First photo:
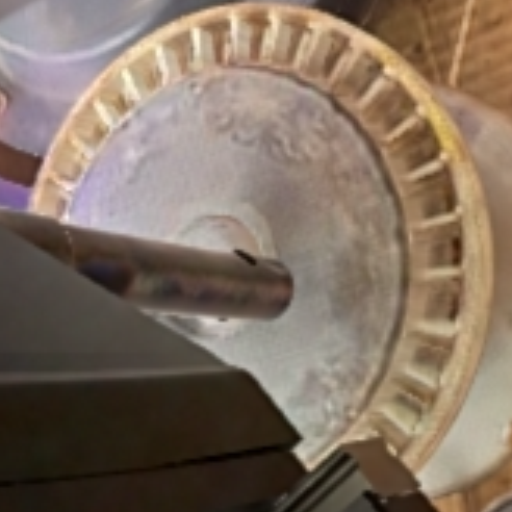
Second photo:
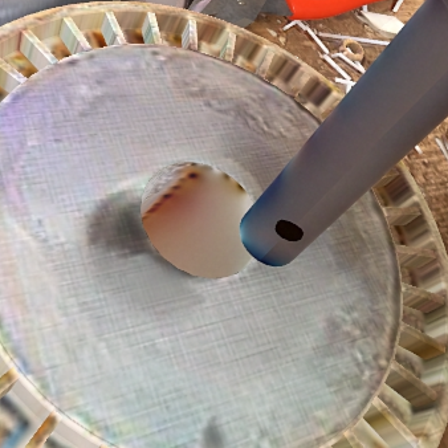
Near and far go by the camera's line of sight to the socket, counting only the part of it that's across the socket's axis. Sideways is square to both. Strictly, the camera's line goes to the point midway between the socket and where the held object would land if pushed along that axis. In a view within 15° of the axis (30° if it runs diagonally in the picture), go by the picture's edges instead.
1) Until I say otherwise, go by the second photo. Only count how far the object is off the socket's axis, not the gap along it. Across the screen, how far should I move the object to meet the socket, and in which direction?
13.1 mm to the left

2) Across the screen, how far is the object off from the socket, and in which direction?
13.1 mm to the right

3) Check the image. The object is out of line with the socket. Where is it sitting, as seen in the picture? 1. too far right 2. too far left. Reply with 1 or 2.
1
